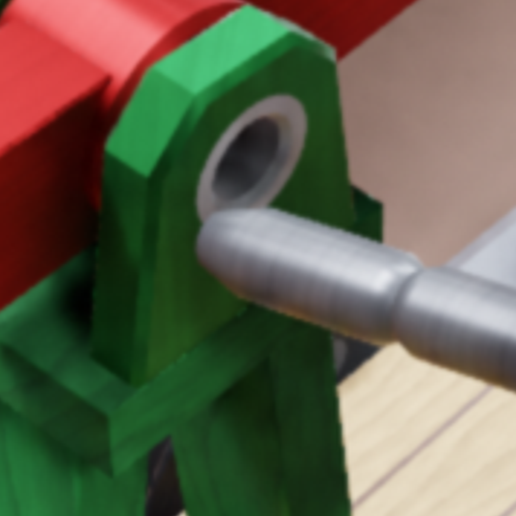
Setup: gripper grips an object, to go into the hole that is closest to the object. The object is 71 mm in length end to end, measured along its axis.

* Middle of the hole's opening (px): (251, 162)
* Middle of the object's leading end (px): (215, 239)
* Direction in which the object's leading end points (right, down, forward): [-0.88, -0.25, 0.40]
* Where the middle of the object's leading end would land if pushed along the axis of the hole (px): (170, 209)
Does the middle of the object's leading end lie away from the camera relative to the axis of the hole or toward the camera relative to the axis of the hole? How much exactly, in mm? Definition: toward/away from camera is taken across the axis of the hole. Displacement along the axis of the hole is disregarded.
Toward, 5.8 mm
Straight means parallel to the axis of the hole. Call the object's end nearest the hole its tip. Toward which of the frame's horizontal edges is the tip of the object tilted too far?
Toward the bottom edge
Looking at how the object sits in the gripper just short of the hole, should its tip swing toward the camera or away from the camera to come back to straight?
Its tip should swing 7° toward the camera.
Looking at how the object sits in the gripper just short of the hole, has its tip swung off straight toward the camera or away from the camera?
Its tip has swung 7° away from the camera.
